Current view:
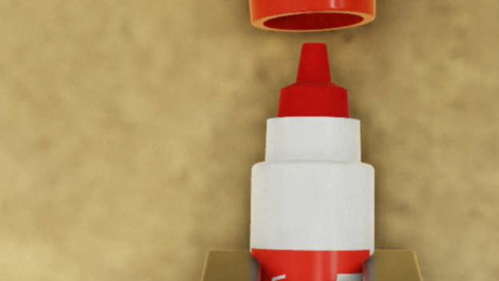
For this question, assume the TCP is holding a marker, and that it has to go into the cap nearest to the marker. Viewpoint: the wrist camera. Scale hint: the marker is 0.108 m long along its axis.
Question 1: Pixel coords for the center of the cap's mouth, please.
[313, 21]
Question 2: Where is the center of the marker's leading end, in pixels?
[314, 44]
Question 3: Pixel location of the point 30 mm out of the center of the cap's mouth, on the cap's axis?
[323, 249]
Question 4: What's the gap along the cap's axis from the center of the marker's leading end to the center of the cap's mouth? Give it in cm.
0.3 cm
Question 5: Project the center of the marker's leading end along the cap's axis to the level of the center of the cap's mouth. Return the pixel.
[313, 22]
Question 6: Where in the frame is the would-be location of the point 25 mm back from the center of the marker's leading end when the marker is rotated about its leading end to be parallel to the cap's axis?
[322, 233]
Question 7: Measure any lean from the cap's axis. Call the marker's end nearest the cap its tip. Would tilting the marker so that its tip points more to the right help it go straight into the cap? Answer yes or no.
no
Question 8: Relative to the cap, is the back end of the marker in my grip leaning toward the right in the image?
No
